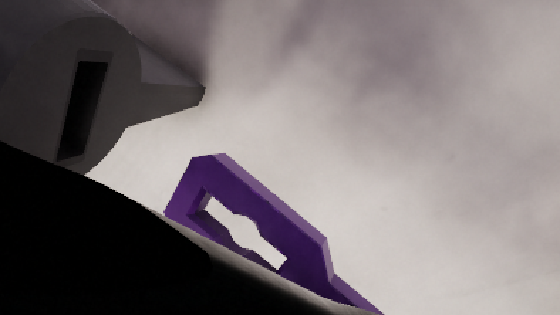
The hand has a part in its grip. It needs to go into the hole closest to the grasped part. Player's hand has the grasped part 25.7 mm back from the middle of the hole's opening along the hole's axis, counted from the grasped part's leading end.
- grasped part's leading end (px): (184, 183)
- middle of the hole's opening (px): (81, 113)
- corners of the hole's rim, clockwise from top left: (78, 60), (108, 62), (83, 154), (55, 162)
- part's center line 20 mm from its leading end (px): (258, 244)
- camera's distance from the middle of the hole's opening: 8.6 cm
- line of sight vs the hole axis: 60°
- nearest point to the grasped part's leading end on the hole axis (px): (189, 185)
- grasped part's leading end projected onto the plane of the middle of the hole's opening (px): (70, 107)

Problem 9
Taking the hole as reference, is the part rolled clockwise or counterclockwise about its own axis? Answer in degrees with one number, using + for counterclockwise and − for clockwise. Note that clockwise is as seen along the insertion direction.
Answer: -2

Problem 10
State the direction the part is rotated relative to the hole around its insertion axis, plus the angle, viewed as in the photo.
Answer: clockwise, 2°

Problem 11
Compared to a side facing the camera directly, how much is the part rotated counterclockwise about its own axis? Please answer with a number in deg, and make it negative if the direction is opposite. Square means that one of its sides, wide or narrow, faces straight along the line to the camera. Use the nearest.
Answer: 29

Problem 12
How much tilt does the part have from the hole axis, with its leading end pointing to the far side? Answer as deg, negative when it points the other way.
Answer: 9

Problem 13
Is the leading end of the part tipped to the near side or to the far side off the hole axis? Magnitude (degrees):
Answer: 9° to the far side

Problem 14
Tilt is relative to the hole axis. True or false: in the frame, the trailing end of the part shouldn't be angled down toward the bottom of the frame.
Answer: True

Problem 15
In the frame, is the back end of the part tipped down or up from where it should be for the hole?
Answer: down

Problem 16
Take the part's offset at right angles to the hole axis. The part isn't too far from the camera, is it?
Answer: No, it isn't.

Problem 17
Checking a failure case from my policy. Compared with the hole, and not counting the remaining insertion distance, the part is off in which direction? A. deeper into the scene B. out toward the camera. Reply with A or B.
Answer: B
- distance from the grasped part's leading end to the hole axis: 3.9 mm
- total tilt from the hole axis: 11°
